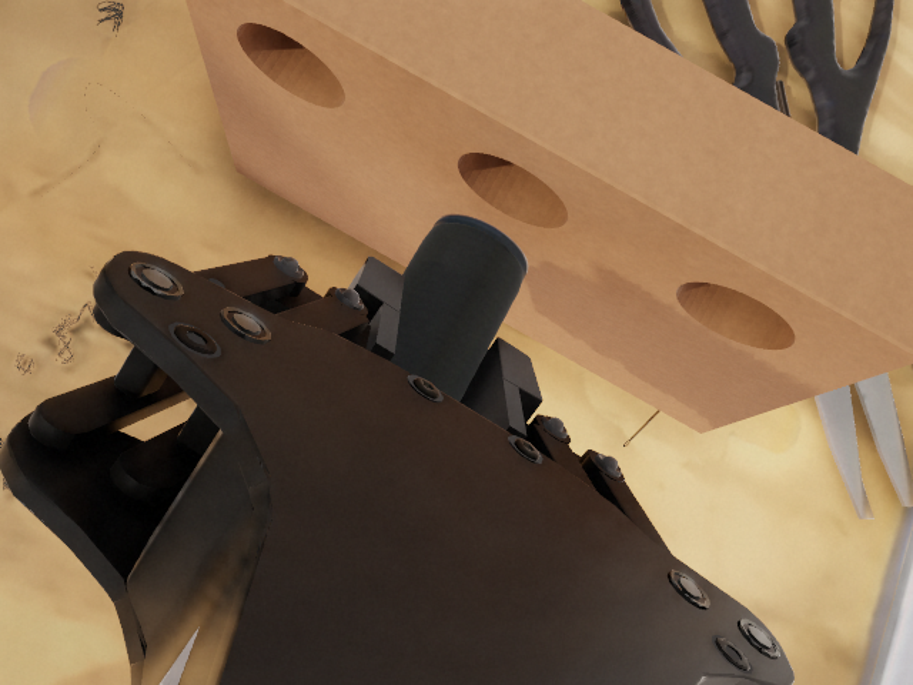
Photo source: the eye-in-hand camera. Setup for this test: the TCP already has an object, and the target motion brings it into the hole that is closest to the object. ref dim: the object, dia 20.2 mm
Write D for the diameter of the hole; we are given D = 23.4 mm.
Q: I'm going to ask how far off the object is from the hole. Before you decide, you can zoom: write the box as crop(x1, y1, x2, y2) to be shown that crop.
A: crop(320, 100, 720, 500)
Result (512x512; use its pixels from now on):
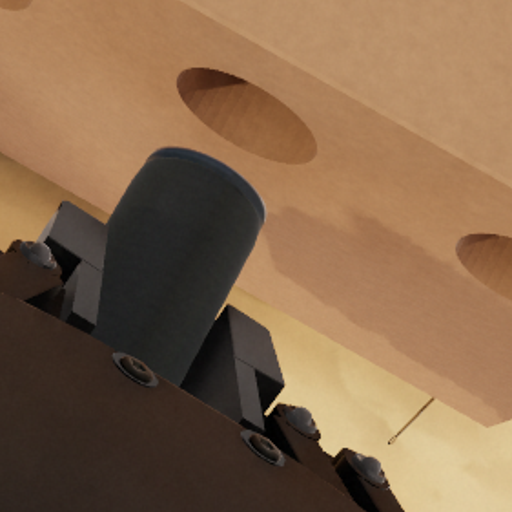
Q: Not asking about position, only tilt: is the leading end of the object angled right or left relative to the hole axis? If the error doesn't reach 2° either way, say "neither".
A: neither
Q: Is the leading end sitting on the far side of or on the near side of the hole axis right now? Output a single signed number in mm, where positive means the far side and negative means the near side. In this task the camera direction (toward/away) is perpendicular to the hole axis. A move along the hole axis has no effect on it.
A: 2.3
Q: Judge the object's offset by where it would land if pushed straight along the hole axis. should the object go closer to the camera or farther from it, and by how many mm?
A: closer to the camera, 2.3 mm
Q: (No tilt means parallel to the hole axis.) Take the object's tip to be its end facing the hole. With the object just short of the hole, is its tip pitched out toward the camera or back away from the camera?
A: Back away from the camera
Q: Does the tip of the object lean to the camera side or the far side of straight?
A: It leans to the far side, by 8°.
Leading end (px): (206,188)
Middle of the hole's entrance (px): (245,117)
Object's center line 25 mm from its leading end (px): (127,329)
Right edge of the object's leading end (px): (264,222)
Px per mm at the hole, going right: 6.8
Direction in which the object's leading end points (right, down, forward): [0.45, -0.82, 0.36]
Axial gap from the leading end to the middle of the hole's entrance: 11.7 mm
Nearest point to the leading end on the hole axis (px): (208,183)
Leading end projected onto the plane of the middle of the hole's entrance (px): (244,123)
